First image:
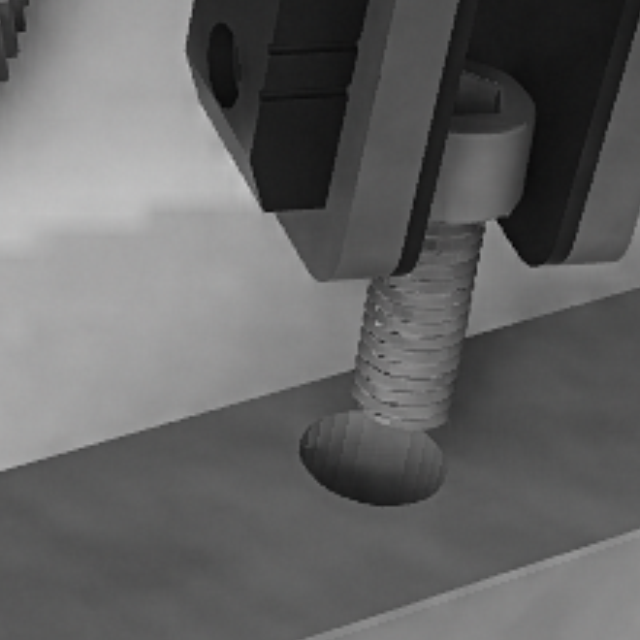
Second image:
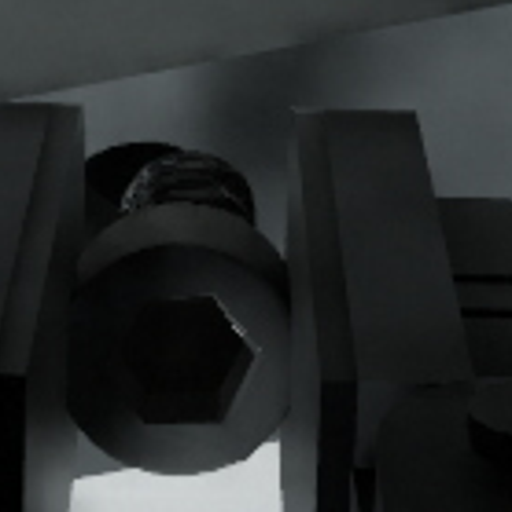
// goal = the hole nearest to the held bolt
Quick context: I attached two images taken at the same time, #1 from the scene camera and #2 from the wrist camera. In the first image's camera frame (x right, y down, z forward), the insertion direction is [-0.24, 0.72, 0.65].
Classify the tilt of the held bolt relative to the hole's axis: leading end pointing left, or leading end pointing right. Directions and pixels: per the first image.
Right
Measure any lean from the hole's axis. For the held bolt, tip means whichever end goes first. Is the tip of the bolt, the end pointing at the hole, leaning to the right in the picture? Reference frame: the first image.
Yes
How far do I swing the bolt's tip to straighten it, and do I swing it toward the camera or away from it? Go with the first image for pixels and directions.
5.9°, away from the camera
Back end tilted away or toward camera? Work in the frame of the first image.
away
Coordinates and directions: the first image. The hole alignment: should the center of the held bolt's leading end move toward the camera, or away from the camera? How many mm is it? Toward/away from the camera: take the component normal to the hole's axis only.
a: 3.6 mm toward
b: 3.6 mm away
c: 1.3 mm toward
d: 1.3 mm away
a
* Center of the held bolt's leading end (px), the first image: [400, 402]
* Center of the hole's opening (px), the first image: [373, 458]
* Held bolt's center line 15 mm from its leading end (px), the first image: [428, 241]
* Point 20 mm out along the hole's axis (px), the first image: [416, 258]
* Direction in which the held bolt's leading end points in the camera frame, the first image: [-0.21, 0.79, 0.57]
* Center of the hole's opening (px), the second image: [145, 229]
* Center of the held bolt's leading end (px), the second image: [188, 213]
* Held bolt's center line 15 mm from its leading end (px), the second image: [183, 285]
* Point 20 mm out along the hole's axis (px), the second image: [126, 364]
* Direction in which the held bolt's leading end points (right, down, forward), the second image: [-0.03, -0.12, 0.99]
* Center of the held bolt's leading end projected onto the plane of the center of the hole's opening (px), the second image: [190, 193]
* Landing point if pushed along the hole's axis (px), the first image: [393, 435]
